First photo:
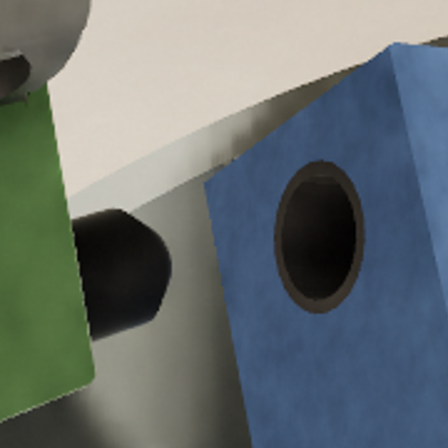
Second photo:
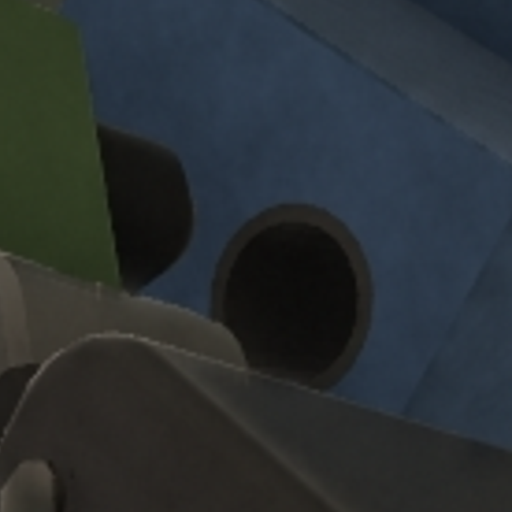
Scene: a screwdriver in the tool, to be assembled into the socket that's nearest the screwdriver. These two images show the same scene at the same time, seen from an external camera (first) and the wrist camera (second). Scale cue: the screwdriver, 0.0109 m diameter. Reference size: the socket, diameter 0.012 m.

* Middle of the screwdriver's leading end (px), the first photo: (151, 258)
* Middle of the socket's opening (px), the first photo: (317, 237)
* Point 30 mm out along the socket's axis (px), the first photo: (32, 229)
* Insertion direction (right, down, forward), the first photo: [0.81, -0.01, 0.59]
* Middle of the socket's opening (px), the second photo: (289, 302)
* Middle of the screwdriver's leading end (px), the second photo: (168, 228)
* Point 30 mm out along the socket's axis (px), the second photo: (18, 270)
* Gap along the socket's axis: 16.3 mm
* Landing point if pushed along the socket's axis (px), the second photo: (306, 248)
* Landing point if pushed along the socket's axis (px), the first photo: (296, 260)
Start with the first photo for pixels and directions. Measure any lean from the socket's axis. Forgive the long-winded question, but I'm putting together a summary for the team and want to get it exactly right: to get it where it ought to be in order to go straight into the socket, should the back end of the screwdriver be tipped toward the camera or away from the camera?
Away
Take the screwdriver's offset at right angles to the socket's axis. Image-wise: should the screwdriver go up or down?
Up
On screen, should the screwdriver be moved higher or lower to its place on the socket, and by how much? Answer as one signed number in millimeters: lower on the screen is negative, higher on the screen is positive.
+2.3 mm
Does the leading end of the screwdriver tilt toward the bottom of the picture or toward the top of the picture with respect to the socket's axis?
Up
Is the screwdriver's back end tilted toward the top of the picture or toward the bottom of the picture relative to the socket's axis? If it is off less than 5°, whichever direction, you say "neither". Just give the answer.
Down
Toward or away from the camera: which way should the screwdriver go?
Toward the camera
